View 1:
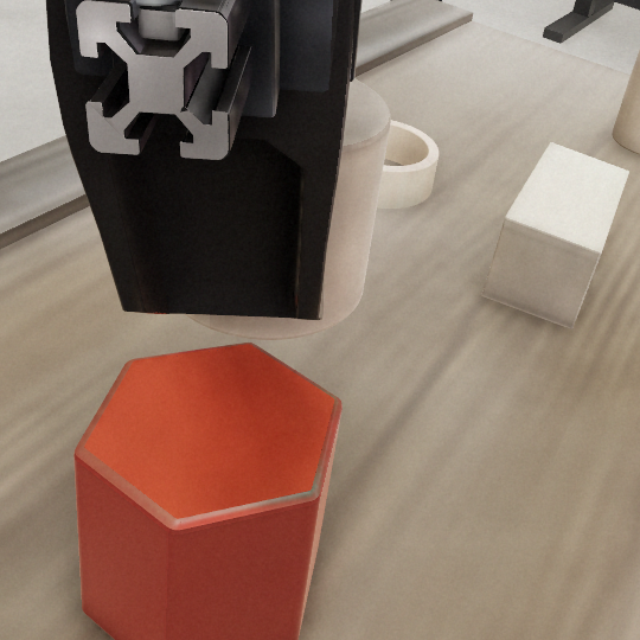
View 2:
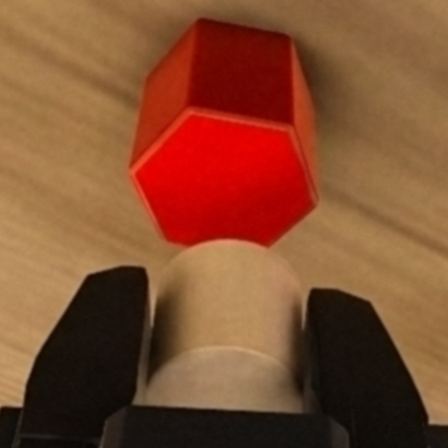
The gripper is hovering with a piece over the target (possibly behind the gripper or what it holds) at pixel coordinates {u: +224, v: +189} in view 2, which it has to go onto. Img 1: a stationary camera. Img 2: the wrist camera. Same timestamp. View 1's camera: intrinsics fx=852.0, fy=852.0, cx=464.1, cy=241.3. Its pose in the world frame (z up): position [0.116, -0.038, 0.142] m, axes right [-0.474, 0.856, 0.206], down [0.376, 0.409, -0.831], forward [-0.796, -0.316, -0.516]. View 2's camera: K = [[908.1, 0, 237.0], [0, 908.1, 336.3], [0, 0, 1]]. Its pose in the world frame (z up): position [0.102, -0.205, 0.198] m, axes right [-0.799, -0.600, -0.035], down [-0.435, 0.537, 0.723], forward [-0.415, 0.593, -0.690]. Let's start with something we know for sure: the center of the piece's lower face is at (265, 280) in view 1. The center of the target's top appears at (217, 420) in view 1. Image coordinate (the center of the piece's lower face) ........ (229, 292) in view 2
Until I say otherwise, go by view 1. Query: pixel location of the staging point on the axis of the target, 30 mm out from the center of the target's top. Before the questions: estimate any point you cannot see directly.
(229, 268)

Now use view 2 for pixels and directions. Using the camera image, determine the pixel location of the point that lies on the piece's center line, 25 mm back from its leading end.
(225, 386)

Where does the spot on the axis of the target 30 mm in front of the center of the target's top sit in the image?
(218, 284)

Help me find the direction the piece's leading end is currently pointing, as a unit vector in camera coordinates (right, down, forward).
[0.03, -0.71, 0.70]

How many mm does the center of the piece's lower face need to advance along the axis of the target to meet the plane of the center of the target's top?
27 mm

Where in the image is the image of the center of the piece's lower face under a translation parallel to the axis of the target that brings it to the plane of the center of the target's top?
(234, 209)

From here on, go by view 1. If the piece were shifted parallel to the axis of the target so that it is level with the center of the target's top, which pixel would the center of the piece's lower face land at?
(251, 412)

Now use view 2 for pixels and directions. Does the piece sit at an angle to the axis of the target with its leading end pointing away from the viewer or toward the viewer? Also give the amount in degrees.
Away, 1°

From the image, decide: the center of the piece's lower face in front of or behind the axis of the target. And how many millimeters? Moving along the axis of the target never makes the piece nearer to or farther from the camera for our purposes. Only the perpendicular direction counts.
Behind, 5 mm

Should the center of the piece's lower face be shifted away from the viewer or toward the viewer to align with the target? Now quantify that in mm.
Toward, 5 mm

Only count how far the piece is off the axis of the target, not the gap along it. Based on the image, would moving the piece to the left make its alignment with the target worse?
No

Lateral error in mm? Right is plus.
2 mm
